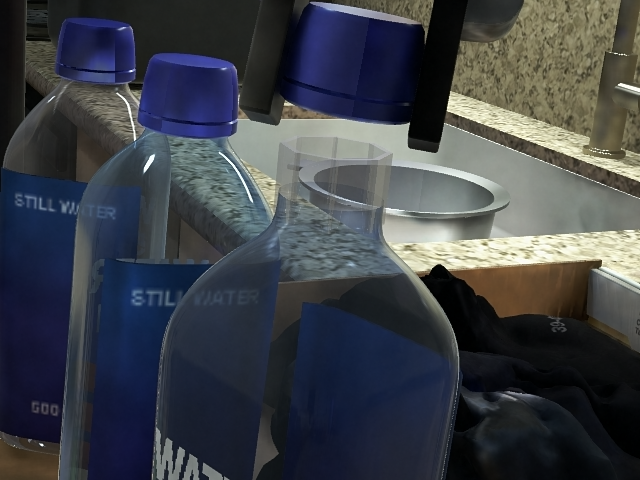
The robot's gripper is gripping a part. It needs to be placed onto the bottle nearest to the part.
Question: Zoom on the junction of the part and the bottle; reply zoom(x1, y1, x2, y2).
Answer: zoom(220, 0, 460, 240)
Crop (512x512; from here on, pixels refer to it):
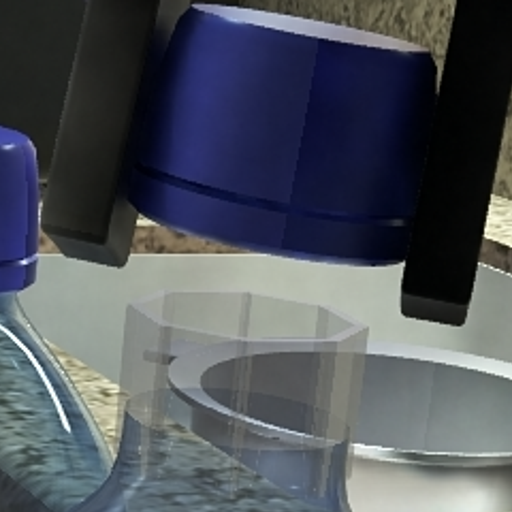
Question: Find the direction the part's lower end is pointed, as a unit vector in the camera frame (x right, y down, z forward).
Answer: [-0.18, 0.94, 0.28]
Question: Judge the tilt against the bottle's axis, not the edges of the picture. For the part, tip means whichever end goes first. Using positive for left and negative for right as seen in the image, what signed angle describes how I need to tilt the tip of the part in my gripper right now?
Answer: -5°
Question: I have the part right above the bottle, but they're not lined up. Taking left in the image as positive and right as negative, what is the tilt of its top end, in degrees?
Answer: -5°
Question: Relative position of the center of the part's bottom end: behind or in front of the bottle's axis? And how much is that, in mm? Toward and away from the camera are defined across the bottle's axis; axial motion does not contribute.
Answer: In front, 2.5 mm
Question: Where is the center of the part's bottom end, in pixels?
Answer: (271, 231)
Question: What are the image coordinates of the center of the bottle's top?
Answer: (248, 314)
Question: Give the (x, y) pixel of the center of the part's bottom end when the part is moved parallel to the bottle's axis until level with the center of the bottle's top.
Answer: (261, 320)
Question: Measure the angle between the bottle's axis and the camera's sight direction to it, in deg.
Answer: 78°
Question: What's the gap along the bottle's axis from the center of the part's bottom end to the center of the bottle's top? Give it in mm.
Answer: 9.6 mm
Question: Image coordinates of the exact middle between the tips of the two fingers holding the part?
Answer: (257, 279)
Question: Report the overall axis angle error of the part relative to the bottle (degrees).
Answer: 5°
